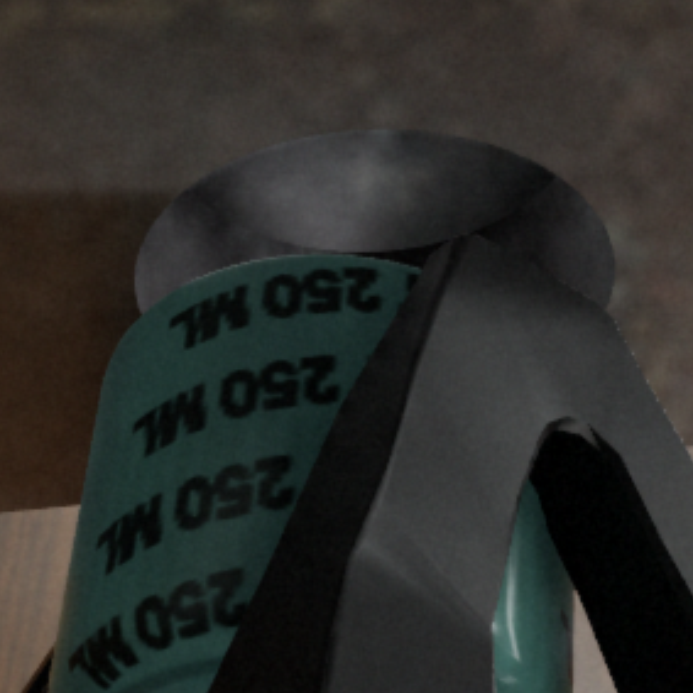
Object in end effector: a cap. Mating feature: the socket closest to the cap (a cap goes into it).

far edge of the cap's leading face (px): (343, 541)

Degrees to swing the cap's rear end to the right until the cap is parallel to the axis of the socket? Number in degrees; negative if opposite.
5

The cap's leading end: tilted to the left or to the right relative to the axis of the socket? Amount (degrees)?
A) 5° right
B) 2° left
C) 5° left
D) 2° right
A
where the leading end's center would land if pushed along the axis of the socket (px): (338, 333)
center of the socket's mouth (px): (375, 291)
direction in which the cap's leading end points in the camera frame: [0.06, -0.73, 0.68]

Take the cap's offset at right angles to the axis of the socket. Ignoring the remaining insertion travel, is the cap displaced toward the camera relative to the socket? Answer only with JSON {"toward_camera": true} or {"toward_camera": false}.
{"toward_camera": false}

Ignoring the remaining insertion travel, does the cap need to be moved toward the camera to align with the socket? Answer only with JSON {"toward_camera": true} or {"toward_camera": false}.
{"toward_camera": true}
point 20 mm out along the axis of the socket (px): (384, 541)

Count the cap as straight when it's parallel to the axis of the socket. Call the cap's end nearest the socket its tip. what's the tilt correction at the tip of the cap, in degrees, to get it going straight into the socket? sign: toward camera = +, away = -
+7°
